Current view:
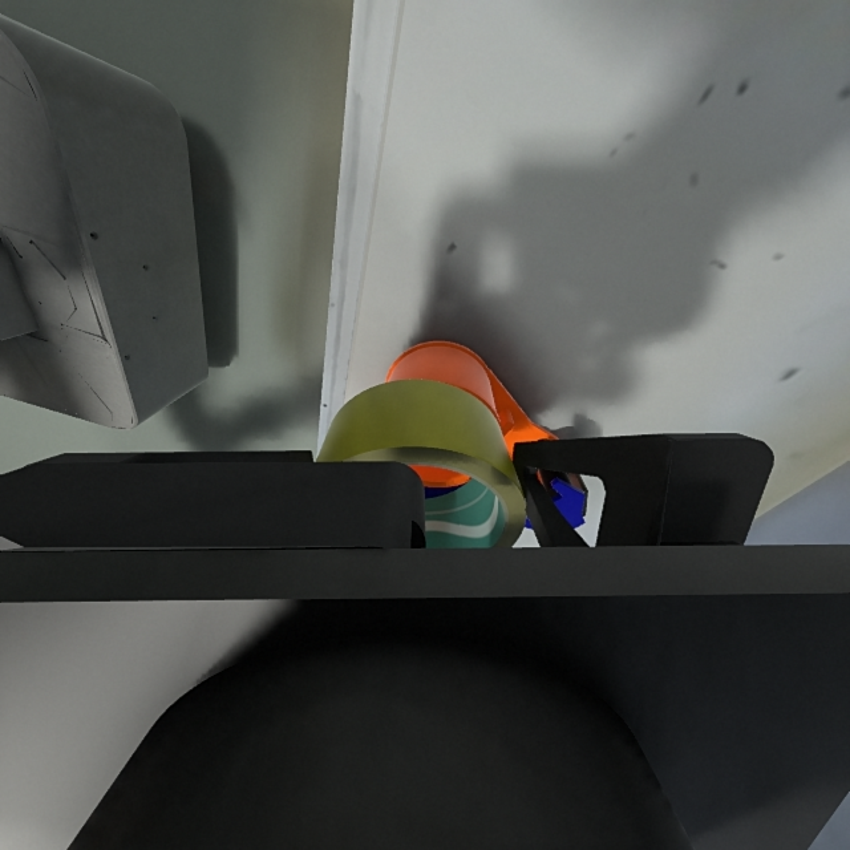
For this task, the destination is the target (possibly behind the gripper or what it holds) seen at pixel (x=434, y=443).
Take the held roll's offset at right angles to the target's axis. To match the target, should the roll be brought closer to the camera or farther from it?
Closer
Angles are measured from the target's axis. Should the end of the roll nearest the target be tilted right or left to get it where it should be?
right
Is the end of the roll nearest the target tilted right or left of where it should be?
left
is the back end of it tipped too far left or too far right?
right
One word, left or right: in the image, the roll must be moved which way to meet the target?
right
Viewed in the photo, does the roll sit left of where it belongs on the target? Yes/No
Yes
